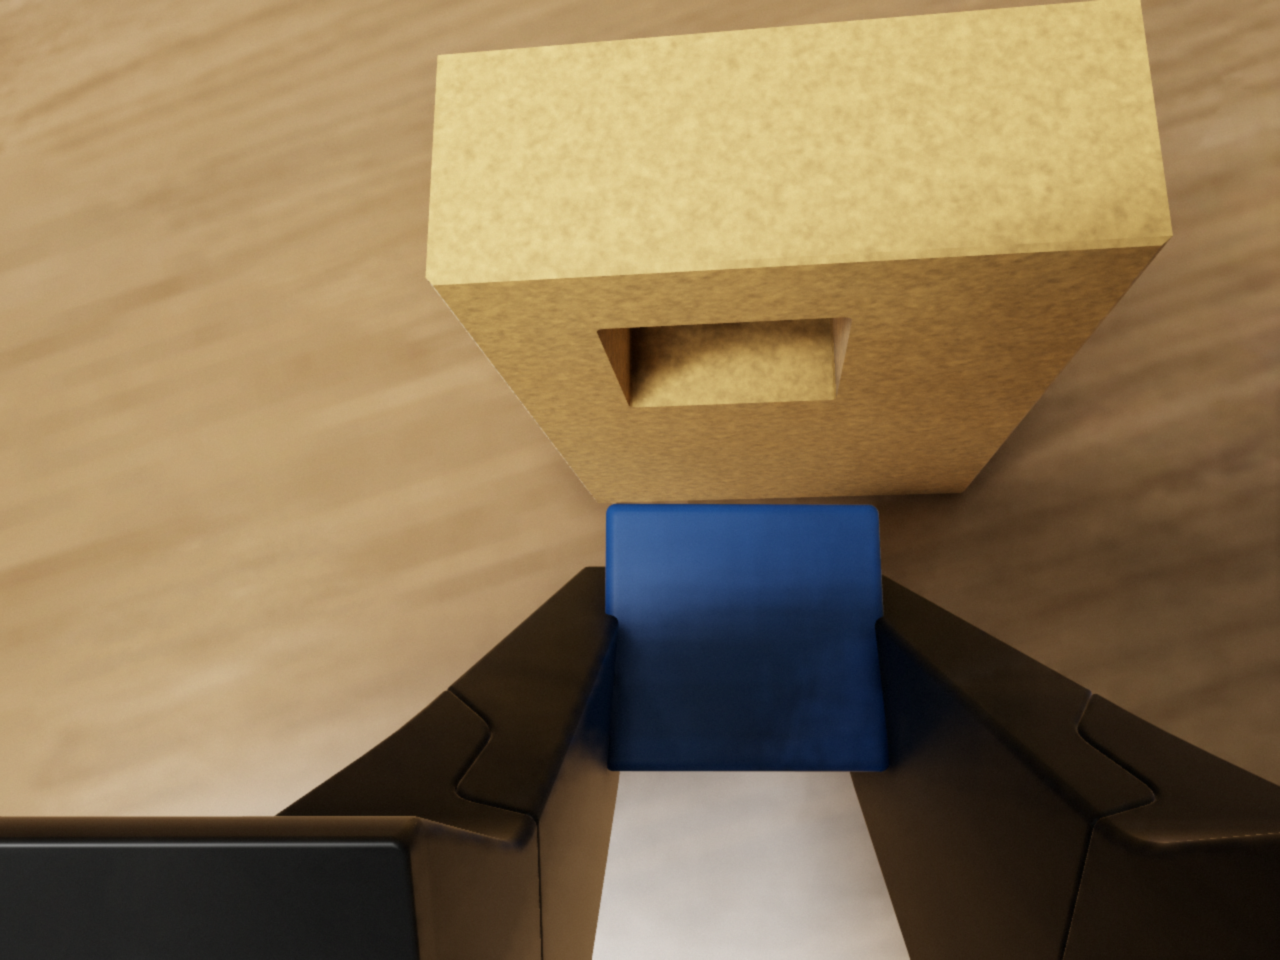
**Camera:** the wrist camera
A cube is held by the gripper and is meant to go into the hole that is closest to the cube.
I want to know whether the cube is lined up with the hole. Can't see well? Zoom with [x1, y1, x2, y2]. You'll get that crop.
[300, 120, 1040, 860]
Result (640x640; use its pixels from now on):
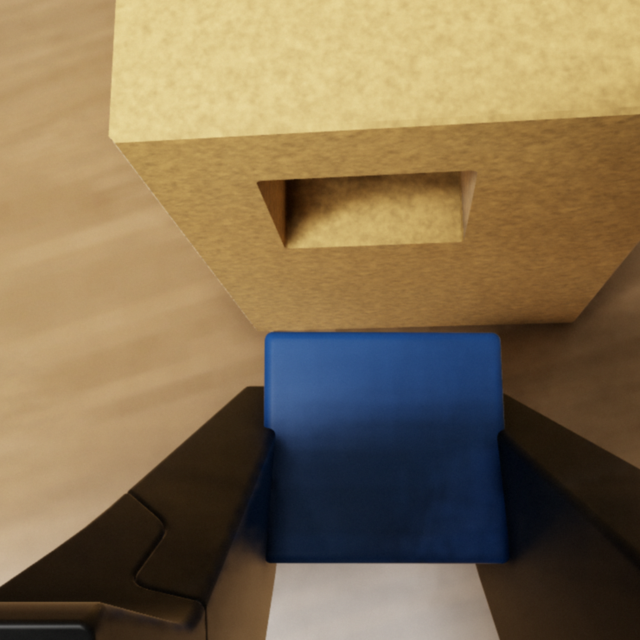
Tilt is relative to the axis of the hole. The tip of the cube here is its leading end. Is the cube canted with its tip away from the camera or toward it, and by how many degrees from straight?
Tip toward the camera, 2°
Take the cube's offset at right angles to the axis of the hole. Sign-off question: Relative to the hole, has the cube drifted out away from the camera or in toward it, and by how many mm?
In toward the camera, 6 mm
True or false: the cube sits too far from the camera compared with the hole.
False
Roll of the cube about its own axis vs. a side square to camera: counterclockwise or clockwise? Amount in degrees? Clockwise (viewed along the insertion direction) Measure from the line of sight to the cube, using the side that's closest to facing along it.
Clockwise, 6 degrees
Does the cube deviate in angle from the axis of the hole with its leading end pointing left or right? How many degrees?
0 degrees
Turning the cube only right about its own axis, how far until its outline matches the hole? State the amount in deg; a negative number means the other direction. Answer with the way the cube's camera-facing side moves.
-8
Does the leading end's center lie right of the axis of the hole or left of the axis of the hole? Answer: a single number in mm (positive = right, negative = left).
0
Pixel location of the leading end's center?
[371, 350]
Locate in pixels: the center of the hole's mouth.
[369, 214]
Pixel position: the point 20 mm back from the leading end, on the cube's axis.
[374, 518]
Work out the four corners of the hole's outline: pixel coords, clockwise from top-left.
[255, 181], [478, 170], [463, 241], [285, 248]
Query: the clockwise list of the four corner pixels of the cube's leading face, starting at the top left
[264, 330], [501, 331], [456, 365], [269, 364]
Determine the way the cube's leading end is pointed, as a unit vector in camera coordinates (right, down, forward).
[0.00, -0.98, 0.20]
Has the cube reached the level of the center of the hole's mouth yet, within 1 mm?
No
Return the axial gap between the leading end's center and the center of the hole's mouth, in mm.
20 mm
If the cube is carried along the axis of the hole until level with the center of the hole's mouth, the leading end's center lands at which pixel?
[368, 197]
